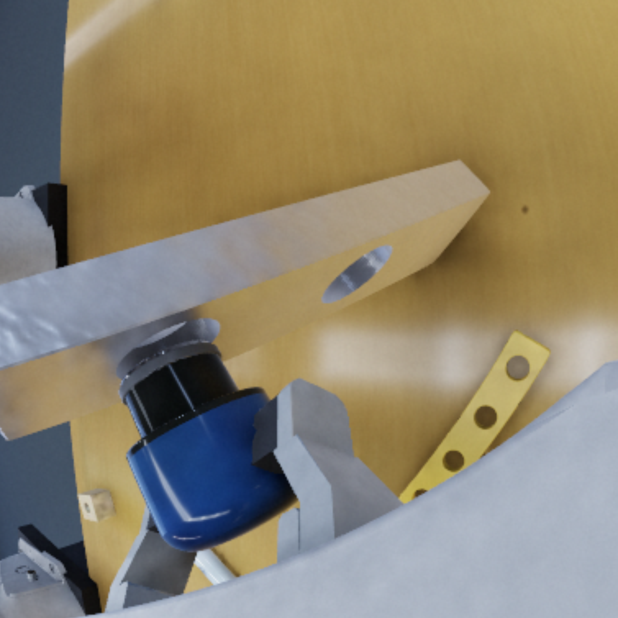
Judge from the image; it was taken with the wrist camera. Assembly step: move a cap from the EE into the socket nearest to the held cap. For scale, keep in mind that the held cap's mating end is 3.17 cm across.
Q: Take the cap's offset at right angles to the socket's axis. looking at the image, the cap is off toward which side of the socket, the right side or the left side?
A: the left side

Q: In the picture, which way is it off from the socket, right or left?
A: left

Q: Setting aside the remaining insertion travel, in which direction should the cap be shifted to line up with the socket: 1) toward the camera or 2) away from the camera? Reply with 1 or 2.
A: 1
